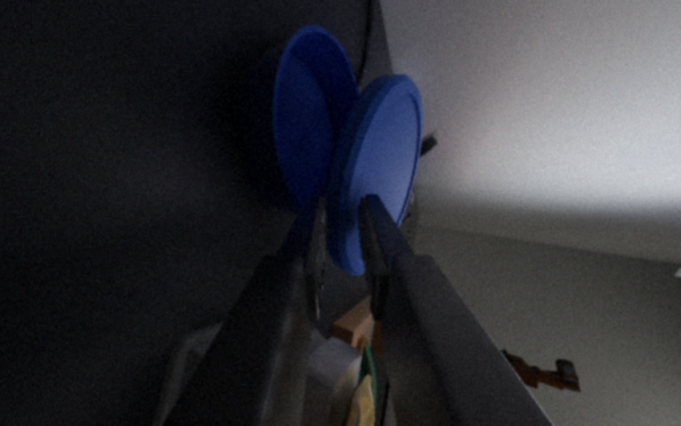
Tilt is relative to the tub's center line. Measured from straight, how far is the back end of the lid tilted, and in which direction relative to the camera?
7°, toward the camera

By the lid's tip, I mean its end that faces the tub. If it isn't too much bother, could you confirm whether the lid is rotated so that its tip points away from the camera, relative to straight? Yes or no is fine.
Yes

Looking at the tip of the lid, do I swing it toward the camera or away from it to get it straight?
Toward

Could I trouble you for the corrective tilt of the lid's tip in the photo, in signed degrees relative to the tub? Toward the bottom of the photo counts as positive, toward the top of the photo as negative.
+7°

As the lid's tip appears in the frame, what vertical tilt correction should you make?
Tip tilted down

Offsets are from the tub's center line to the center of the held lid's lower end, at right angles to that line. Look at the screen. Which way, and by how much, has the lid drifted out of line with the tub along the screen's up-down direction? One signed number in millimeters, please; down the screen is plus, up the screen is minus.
+21.7 mm

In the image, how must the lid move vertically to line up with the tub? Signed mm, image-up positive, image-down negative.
+21.7 mm

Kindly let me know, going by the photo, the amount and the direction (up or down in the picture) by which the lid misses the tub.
Down, 21.7 mm

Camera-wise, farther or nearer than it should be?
Farther

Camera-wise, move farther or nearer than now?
Nearer
